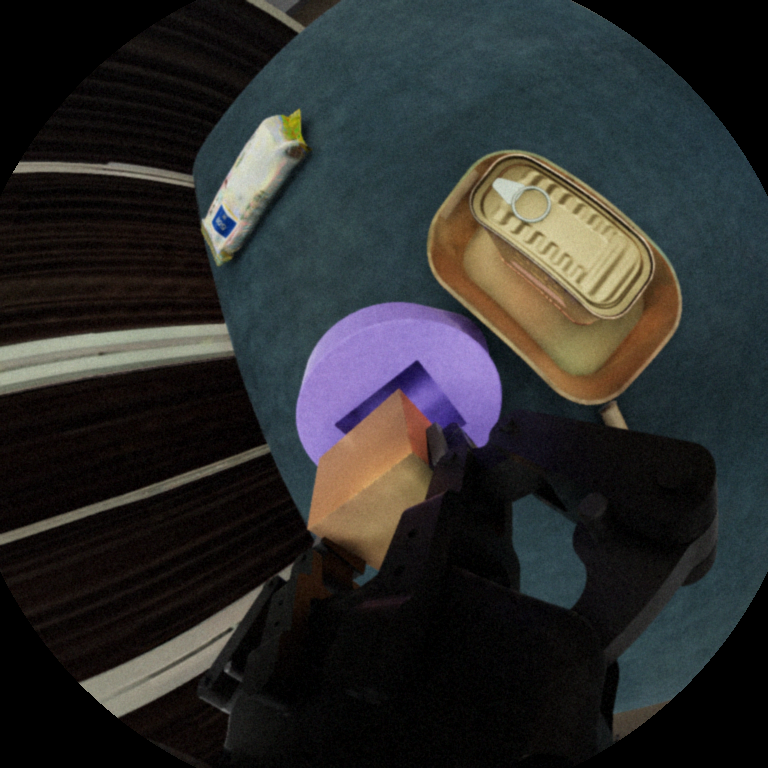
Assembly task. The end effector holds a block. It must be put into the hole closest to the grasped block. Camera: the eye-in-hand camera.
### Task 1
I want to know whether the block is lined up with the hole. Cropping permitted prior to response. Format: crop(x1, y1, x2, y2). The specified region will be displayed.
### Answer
crop(220, 280, 550, 610)
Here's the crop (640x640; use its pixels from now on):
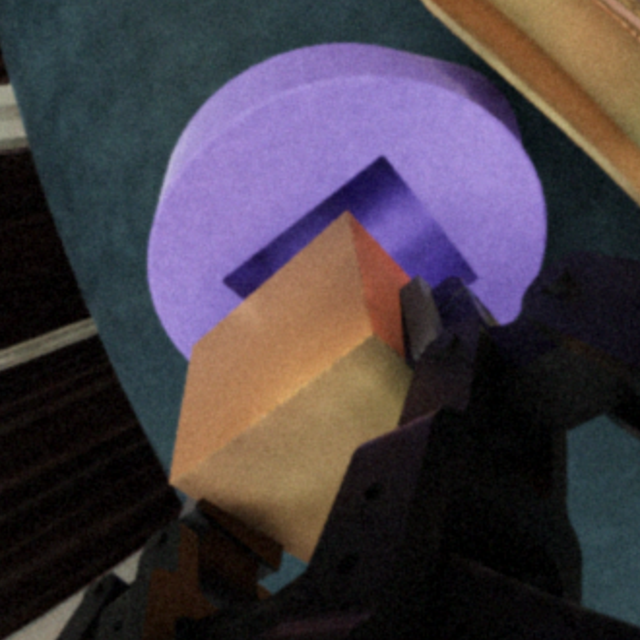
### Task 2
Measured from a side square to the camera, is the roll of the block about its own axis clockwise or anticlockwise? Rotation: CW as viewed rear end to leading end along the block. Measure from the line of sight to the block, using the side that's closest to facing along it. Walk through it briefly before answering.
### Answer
Across its leading end, its midline runs from (260, 399) to (413, 277)
Square to the camera, that would run from (231, 359) to (433, 322)
So it's rolled about 33° anticlockwise
=> Anticlockwise
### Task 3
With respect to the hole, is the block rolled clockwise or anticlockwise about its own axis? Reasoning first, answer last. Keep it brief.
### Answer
Across its leading end, its midline runs from (260, 399) to (413, 277)
Matched to the hole, that would run from (257, 396) to (415, 280)
So it's rolled about 3° anticlockwise
=> Anticlockwise
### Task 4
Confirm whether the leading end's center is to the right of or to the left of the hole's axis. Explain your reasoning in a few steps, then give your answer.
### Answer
Leading end at (333, 342), hole at (357, 279)
Gap along the axis ≈ 22.8 mm
Pushed straight in, it lands at (322, 289)
Its miss has a component of 36.5 px to the left
Scale that way ≈ 3.46 px/mm
Offset = 36.5 / 3.46 = 10.5 mm
=> Left
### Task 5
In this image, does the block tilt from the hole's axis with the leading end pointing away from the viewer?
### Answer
Yes
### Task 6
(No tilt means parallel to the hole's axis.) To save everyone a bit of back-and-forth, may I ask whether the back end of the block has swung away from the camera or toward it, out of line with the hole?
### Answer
Toward
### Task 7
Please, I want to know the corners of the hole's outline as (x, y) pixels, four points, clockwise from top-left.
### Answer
(219, 280), (382, 154), (482, 276), (336, 374)
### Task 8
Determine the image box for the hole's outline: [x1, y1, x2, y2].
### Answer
[219, 154, 482, 374]
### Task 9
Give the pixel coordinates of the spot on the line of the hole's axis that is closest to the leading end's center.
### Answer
(372, 331)
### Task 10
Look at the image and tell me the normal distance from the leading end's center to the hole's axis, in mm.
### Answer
10.6 mm
